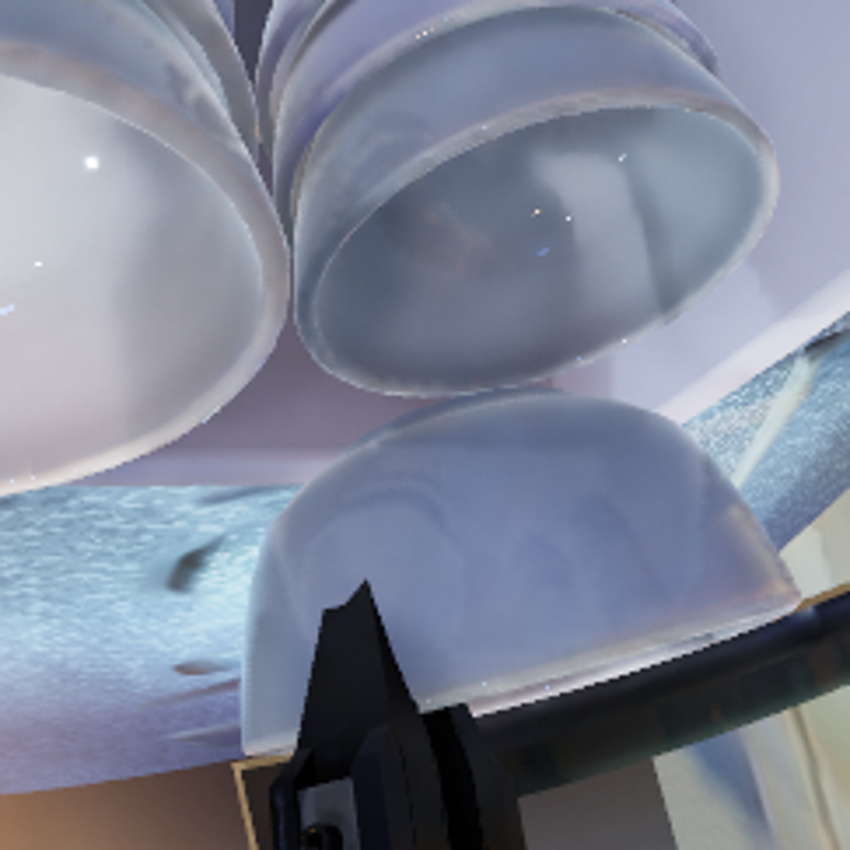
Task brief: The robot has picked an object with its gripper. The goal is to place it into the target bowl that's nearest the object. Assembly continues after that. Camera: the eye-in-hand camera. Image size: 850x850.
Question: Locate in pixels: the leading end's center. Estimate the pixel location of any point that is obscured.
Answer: x=460, y=445

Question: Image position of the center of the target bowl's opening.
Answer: x=550, y=275

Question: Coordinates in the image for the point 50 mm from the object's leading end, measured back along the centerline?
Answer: x=521, y=672

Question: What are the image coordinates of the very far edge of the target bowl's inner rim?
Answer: x=567, y=368

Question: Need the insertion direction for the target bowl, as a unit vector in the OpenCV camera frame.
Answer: [-0.23, -0.87, 0.44]

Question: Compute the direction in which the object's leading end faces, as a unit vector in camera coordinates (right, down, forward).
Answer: [-0.22, -0.88, 0.42]

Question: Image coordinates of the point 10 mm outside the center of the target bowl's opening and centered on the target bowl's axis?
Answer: x=565, y=314

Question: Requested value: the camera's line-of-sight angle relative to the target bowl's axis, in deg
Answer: 61.4 degrees

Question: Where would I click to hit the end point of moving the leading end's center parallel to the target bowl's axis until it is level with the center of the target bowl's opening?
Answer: x=426, y=331

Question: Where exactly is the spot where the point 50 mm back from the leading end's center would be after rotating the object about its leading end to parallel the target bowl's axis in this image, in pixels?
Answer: x=525, y=671

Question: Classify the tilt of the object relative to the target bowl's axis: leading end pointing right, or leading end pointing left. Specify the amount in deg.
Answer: right, 0.9 degrees

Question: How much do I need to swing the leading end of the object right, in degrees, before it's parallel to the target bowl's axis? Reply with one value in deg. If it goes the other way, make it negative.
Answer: -0.9

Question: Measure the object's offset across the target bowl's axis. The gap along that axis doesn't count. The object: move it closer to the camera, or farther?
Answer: Closer

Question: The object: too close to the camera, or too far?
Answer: Too far
